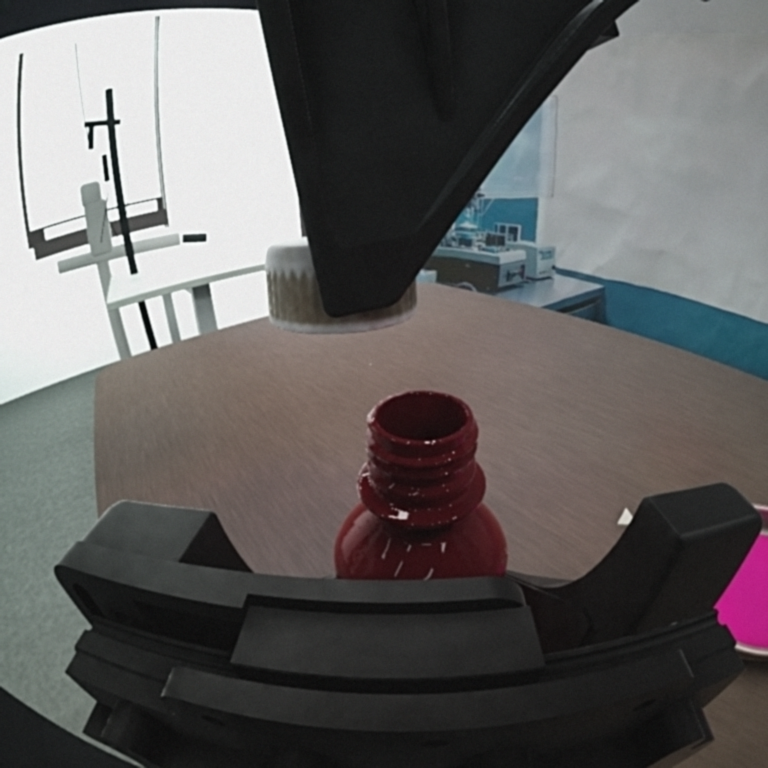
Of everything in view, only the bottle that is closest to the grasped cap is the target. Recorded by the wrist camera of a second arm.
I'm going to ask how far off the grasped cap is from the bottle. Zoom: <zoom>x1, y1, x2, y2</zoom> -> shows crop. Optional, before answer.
<zoom>230, 170, 570, 510</zoom>
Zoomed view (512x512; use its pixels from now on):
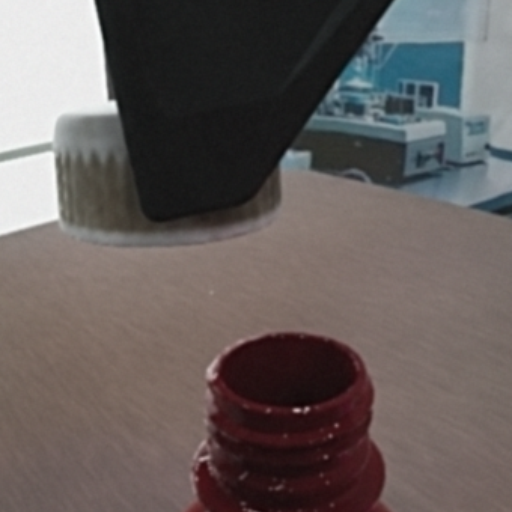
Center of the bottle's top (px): [289, 367]
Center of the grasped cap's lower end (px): [170, 213]
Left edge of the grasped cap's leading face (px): [63, 218]
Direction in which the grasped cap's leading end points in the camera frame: [0.02, 0.90, 0.43]
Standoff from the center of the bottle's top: 25.4 mm
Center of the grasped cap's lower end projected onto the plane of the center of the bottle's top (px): [185, 373]
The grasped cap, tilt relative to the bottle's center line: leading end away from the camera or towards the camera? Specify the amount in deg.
Towards, 1°
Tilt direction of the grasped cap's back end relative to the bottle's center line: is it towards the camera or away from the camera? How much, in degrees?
Away, 1°
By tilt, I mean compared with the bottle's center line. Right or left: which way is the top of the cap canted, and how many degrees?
Right, 2 degrees
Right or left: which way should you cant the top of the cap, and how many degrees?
Left, 2 degrees
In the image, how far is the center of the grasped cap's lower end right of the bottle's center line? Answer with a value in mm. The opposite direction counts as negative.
-16.1
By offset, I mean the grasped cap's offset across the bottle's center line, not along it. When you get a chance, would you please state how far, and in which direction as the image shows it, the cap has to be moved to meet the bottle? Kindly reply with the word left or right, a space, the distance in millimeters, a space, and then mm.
right 16.1 mm
